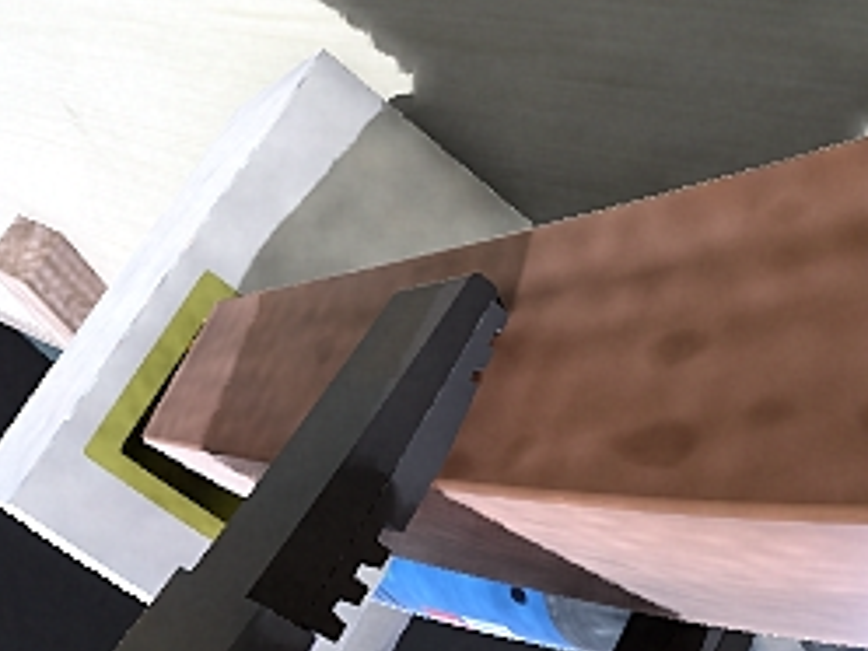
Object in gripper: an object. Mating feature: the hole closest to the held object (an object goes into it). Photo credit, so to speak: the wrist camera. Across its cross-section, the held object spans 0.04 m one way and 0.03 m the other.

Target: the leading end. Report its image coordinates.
(266, 420)
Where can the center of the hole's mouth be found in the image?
(261, 441)
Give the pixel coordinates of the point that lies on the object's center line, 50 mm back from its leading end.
(390, 428)
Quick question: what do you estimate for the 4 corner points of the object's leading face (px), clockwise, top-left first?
(215, 298), (383, 402), (317, 536), (138, 437)
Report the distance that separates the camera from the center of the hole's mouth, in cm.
21.4 cm
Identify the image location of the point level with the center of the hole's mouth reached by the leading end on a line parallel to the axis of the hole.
(259, 420)
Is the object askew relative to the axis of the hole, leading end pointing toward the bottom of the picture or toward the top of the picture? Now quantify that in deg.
up, 1°
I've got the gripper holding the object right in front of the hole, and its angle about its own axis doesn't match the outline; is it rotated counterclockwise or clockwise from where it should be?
It's rotated 5° counterclockwise from where it should be.
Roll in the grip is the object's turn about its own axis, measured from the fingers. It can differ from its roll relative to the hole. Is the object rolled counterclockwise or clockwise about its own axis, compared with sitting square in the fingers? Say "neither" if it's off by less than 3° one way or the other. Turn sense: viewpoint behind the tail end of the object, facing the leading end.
counterclockwise
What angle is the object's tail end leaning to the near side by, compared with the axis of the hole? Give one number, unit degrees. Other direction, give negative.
1
